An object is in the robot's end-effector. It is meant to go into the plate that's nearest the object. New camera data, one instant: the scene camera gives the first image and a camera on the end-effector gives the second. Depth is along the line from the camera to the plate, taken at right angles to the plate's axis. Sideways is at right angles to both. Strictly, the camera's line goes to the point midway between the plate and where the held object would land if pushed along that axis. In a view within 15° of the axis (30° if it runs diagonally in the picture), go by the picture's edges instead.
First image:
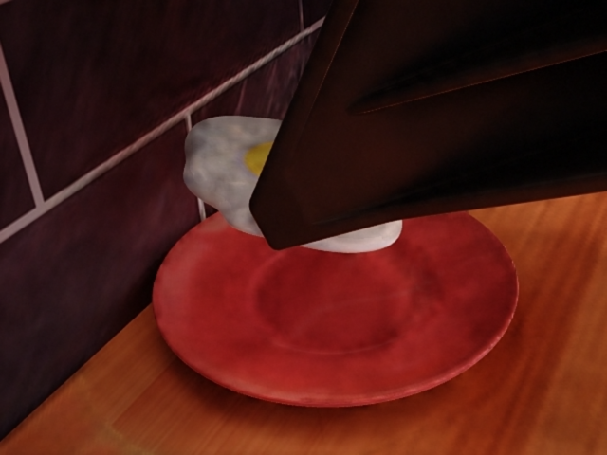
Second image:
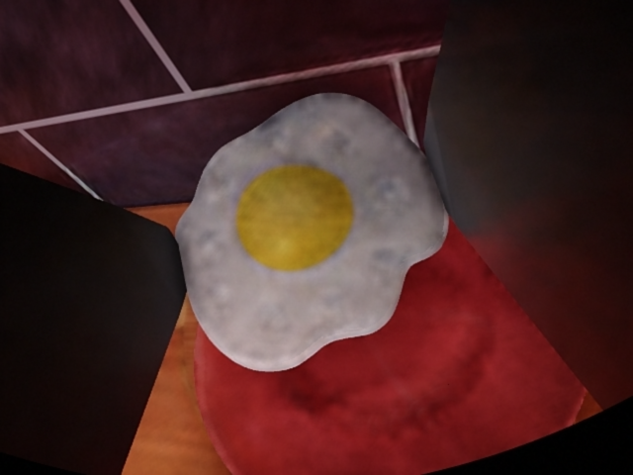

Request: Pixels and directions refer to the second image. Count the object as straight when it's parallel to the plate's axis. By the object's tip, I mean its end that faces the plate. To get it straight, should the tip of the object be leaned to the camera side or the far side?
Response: Lean it 17° to the camera side.

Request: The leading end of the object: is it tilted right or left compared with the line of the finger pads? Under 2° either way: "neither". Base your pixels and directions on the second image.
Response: neither

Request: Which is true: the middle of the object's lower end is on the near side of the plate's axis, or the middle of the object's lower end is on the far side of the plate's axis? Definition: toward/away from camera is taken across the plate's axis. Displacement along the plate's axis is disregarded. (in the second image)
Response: far side

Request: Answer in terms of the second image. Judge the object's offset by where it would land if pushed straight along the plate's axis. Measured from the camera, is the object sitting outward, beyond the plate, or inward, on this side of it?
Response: Outward
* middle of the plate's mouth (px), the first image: [335, 269]
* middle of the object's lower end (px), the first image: [288, 187]
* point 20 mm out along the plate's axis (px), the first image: [332, 204]
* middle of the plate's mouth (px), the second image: [374, 311]
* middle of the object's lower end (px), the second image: [303, 225]
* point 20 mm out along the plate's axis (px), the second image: [352, 271]
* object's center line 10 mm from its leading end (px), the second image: [290, 208]
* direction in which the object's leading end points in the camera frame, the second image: [0.21, 0.31, 0.93]
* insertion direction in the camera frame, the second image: [0.33, 0.53, 0.78]
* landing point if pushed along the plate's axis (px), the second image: [341, 286]
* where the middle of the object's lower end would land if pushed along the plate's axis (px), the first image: [296, 282]

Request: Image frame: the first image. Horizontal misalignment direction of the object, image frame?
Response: left

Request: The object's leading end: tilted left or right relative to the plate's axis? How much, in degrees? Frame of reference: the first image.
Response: 17° left
